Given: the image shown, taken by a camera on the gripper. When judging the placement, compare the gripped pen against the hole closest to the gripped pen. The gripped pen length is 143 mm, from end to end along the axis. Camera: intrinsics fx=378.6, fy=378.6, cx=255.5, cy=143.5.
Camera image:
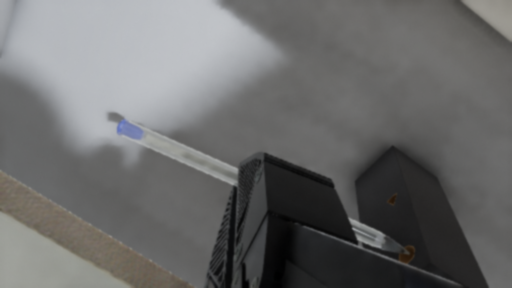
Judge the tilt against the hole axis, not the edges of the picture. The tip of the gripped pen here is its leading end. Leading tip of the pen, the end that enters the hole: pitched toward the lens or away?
Toward the lens
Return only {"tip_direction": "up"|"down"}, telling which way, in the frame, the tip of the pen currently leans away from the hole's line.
{"tip_direction": "up"}
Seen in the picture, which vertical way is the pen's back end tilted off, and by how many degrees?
Down, 10°
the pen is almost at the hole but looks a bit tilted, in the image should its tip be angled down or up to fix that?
its tip should be angled down.
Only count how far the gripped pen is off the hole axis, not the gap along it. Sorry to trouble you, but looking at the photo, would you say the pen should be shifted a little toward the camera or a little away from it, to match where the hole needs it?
away
